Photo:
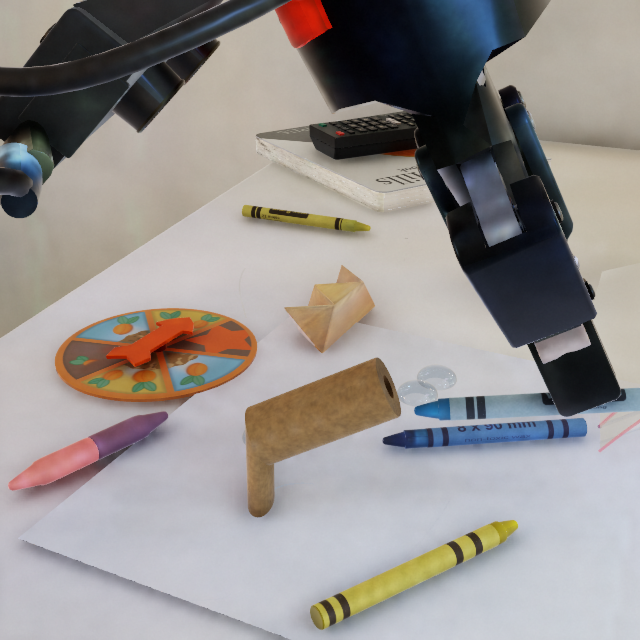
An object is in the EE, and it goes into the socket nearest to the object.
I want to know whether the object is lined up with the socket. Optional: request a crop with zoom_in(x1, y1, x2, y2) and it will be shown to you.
zoom_in(350, 330, 520, 500)
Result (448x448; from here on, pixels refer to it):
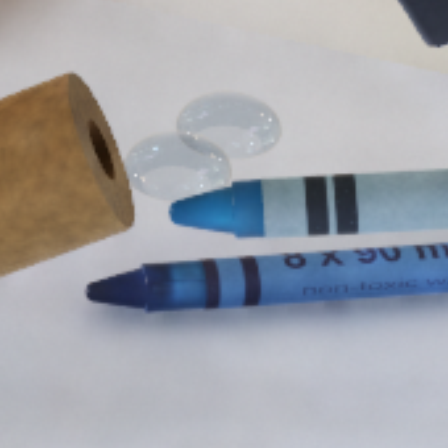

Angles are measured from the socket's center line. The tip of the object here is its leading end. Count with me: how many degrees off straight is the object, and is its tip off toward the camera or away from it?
9 degrees, toward the camera.

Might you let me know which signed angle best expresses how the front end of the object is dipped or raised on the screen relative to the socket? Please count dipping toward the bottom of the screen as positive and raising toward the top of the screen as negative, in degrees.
-17°

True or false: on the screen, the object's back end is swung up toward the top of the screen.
False

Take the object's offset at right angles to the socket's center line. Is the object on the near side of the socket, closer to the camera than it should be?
No

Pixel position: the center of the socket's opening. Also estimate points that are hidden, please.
(101, 149)

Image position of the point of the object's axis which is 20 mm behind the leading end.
(319, 205)

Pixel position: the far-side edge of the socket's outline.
(107, 147)

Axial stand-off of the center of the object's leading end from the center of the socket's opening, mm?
4.8 mm

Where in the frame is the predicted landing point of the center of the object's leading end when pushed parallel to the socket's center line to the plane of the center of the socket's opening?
(135, 225)

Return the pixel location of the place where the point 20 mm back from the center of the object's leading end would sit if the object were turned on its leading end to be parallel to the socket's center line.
(308, 161)

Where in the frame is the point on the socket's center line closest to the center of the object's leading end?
(134, 137)
